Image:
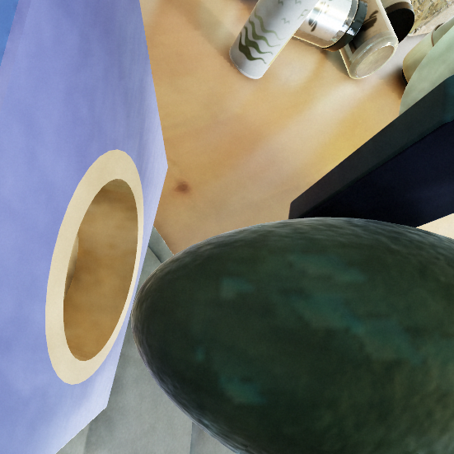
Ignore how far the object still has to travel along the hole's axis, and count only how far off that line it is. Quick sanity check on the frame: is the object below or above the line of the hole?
Below
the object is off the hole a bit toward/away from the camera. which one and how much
toward, 3 mm
